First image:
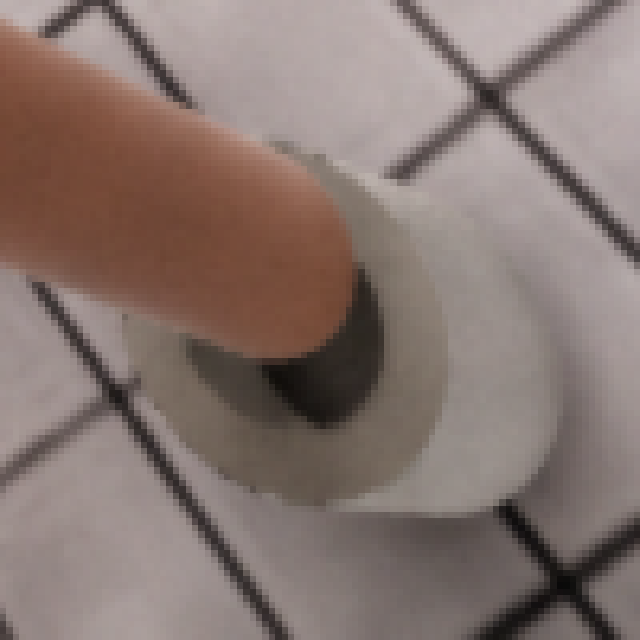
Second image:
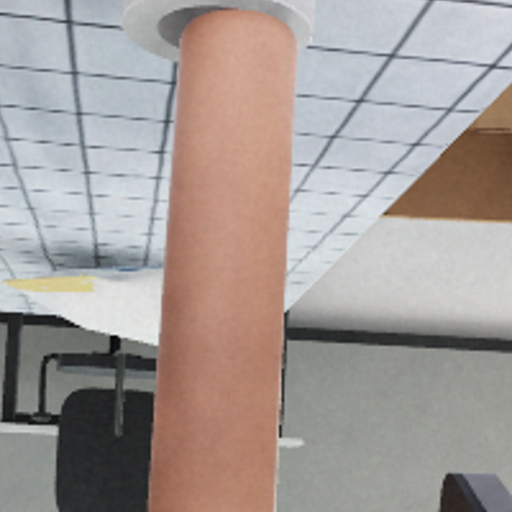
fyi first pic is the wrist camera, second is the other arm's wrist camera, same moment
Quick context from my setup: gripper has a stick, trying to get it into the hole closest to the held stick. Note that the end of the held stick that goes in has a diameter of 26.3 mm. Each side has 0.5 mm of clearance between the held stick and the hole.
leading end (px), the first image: (261, 252)
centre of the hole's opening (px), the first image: (273, 313)
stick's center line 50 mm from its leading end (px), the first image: (82, 173)
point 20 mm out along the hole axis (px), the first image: (219, 301)
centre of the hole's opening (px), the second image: (217, 32)
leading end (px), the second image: (239, 37)
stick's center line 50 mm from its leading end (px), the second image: (228, 254)
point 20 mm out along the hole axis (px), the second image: (212, 119)
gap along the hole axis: 2.8 mm
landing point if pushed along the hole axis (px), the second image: (240, 24)
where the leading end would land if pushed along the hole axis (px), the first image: (268, 254)
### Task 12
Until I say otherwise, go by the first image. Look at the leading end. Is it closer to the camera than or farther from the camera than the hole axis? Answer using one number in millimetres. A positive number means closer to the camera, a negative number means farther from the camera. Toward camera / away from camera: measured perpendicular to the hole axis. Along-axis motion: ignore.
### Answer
-0.8
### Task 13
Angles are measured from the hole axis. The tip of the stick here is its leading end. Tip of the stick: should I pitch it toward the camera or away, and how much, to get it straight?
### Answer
Away, 5°
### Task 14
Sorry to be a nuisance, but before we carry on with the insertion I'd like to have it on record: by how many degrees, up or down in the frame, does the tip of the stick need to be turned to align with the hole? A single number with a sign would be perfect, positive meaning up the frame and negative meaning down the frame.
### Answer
+4°
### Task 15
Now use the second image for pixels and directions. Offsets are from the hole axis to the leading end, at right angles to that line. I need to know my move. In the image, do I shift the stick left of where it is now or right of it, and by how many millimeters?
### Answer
Left of it, 5.0 mm
